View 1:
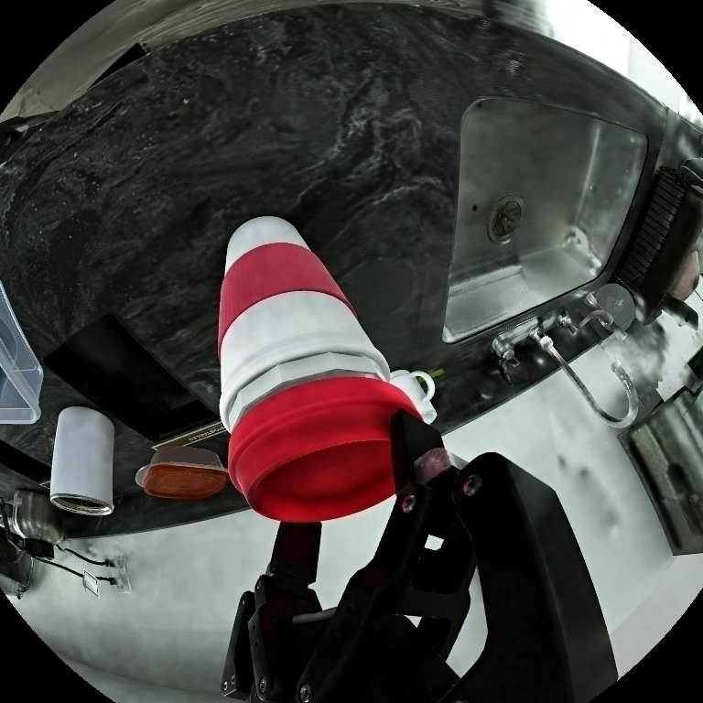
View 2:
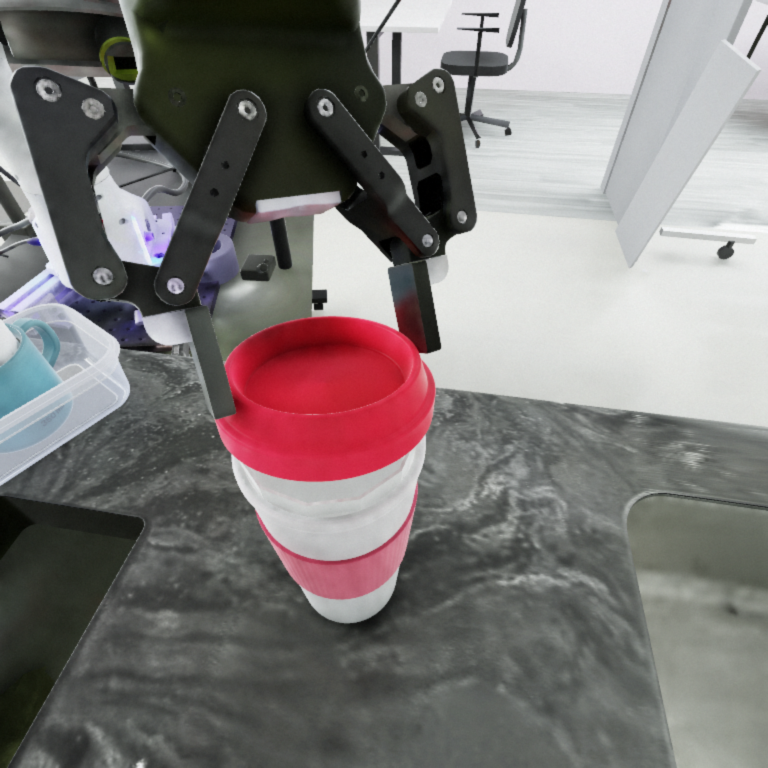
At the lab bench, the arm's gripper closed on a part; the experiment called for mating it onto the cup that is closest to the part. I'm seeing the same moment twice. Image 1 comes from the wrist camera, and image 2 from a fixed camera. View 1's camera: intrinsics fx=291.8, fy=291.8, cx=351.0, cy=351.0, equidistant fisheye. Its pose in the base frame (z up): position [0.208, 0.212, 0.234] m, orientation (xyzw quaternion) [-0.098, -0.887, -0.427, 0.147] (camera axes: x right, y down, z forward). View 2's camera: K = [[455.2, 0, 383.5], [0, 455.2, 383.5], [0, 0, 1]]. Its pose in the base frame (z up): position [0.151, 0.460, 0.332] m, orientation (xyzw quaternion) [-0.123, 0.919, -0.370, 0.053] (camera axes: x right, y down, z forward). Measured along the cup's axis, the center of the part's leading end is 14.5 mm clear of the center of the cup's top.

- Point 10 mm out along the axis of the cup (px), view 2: (325, 410)
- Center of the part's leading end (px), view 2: (327, 404)
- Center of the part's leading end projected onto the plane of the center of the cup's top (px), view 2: (330, 425)
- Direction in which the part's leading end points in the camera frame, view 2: [0.00, 0.83, 0.56]
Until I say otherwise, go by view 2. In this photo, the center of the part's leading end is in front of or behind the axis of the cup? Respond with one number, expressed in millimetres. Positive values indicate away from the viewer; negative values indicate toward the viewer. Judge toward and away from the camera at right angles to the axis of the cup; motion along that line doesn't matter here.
-1
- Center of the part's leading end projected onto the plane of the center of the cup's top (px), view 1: (317, 421)
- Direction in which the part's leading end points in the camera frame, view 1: [-0.28, -0.60, 0.74]
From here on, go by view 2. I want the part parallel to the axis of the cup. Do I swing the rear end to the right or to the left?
Left
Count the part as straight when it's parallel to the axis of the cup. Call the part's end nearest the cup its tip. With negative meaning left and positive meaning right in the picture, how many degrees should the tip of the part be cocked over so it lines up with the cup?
3°
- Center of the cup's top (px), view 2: (327, 424)
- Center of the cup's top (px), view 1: (314, 421)
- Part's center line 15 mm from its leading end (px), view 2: (325, 374)
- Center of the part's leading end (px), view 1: (326, 447)
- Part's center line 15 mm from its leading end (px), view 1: (334, 474)
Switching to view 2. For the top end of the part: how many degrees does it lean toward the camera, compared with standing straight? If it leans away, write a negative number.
-11°
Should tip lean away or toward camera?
away
